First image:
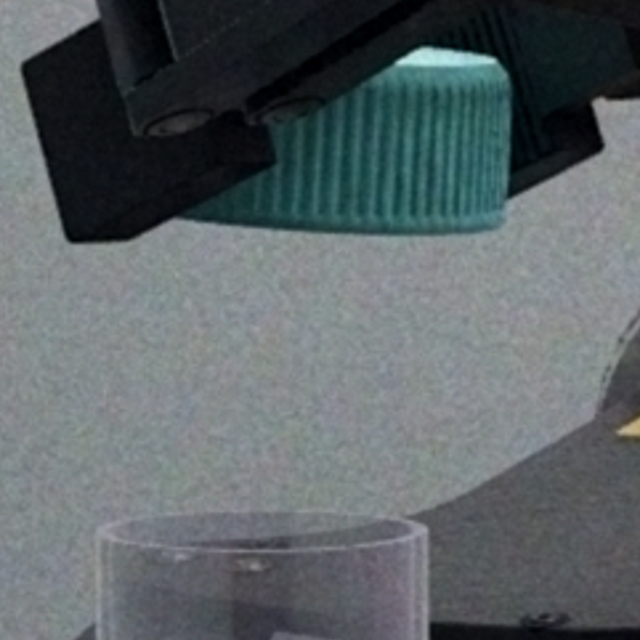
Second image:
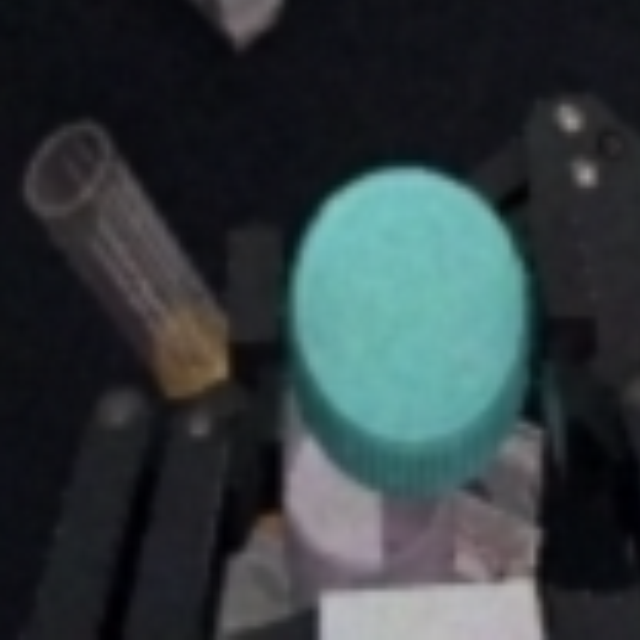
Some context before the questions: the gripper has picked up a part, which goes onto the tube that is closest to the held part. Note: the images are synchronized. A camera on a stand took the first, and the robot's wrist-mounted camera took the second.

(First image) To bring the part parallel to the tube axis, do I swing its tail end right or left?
Left
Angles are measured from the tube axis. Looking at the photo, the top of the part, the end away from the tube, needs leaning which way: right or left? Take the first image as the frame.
left
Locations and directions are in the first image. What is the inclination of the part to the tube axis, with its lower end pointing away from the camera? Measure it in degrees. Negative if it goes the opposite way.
4
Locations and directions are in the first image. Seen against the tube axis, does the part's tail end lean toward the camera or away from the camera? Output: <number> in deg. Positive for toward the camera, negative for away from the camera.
4
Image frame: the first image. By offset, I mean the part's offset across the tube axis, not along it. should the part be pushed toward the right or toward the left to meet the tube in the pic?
toward the left
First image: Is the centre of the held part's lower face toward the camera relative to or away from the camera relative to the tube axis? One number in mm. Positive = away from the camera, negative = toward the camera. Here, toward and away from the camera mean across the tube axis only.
5.4
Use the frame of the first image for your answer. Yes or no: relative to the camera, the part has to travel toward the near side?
Yes
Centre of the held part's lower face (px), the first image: (304, 211)
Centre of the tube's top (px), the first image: (261, 528)
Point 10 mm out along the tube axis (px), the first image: (260, 410)
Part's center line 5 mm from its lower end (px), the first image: (308, 152)
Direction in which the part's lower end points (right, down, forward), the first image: [-0.06, 0.99, 0.15]
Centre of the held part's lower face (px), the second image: (407, 339)
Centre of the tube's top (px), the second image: (365, 446)
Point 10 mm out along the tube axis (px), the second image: (364, 411)
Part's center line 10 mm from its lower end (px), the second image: (407, 308)
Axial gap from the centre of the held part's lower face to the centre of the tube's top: 26.5 mm
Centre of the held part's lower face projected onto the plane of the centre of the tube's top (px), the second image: (407, 435)
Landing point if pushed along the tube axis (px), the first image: (305, 520)
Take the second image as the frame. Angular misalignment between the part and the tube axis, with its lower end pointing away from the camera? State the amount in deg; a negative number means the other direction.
6
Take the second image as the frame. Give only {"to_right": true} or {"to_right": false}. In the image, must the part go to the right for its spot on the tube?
{"to_right": false}
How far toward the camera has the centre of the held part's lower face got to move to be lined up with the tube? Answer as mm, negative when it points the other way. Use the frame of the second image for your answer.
1.3
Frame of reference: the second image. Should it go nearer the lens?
Yes
